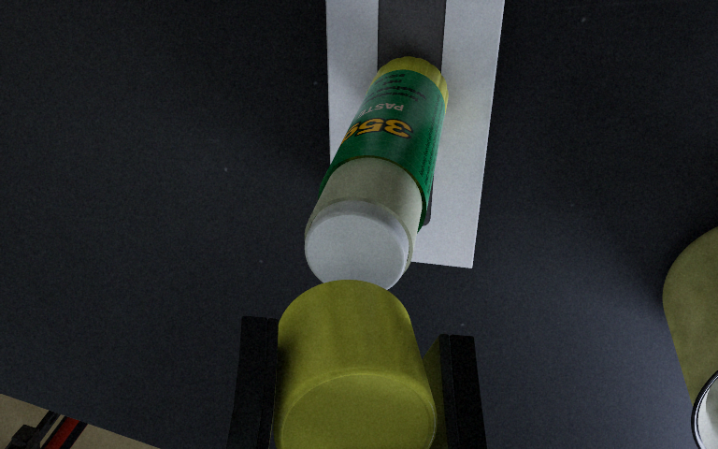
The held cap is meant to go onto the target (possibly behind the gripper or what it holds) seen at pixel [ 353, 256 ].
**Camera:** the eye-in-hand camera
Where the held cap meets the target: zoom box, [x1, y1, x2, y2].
[200, 119, 530, 449]
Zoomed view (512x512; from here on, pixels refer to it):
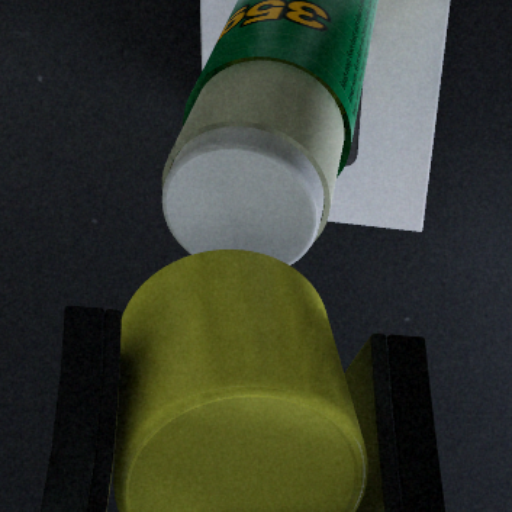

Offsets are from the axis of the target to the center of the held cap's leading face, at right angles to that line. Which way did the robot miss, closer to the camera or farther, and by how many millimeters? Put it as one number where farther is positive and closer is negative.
+9 mm

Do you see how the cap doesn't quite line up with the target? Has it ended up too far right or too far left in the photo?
It's ended up too far right.

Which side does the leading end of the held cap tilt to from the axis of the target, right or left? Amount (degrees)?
14 degrees left

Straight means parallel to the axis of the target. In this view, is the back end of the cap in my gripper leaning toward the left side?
No

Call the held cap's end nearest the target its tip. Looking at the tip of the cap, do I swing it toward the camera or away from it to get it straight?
Toward

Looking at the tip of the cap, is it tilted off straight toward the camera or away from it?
Away

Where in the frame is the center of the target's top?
[238, 213]

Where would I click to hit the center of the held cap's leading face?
[224, 339]

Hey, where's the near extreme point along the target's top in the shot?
[259, 148]

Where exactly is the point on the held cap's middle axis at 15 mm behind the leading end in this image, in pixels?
[233, 408]

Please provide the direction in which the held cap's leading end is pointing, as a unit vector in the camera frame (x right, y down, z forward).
[-0.10, -0.43, 0.90]

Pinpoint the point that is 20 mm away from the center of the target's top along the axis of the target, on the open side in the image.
[210, 297]

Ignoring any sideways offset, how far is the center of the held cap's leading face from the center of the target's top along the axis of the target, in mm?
17 mm

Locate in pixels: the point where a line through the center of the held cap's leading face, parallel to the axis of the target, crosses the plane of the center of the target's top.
[246, 265]

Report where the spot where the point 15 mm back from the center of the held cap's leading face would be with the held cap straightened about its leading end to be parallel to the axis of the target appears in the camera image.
[200, 417]
